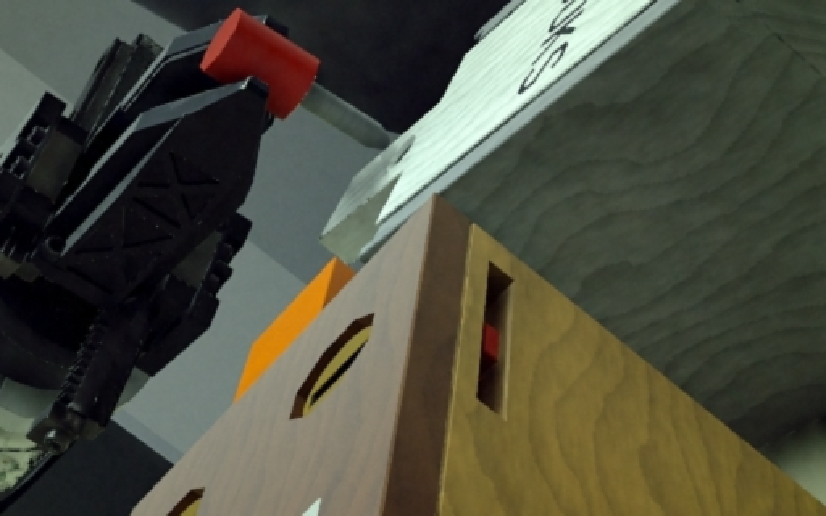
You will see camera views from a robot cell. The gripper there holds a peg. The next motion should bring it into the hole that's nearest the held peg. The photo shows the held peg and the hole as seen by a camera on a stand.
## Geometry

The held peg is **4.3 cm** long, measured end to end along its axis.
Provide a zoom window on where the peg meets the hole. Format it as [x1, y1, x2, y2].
[280, 20, 450, 190]
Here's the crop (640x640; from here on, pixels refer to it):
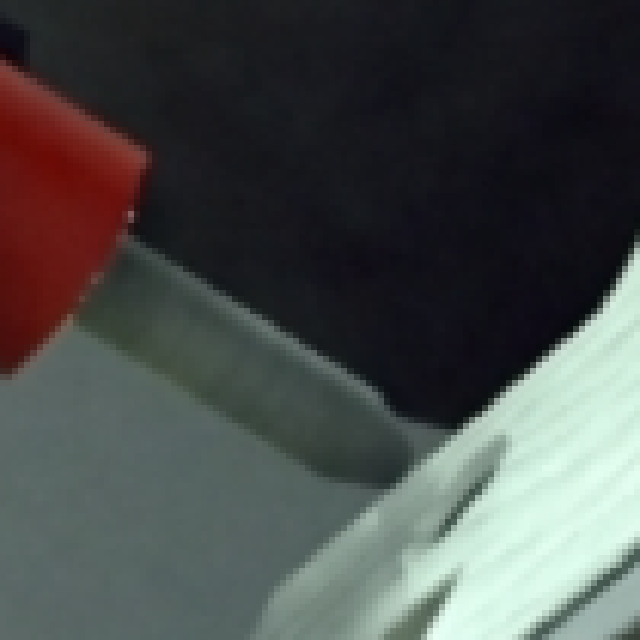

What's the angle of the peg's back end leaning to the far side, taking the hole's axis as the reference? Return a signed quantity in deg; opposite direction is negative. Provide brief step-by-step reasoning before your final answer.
If it were straight, the peg would be seen about 80° from end-on
It's seen about 73° from end-on
Its back end leans 80 - 73 = 7° to the near side, so its leading end points to the far side
Answer: -7

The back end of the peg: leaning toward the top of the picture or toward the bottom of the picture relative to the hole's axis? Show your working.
Leading end at [402, 469]
20 mm back along its center line: [115, 289]
If it were straight, that would be at [132, 253]
The difference has a component of 38.8 px toward the bottom of the picture
At about 17.58 px/mm, that's 38.8 / 17.58 = 2.2 mm
Its back end leans asin(2.2 / 20) = 6° that way, so its leading end points toward the top of the picture
Answer: Down

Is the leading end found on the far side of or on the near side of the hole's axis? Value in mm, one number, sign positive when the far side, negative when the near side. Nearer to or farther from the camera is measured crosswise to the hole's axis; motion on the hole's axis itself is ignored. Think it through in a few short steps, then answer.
Leading end at [402, 469], hole at [456, 499]
Gap along the axis ≈ 1.6 mm
Pushed straight in, it lands at [424, 486]
Its miss has a component of 32.8 px to the far side
Scale that way ≈ 3.23 px/mm
Offset = 32.8 / 3.23 = 10.2 mm
Answer: 10.2

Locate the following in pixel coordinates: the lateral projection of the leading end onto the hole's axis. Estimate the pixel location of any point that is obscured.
[434, 481]
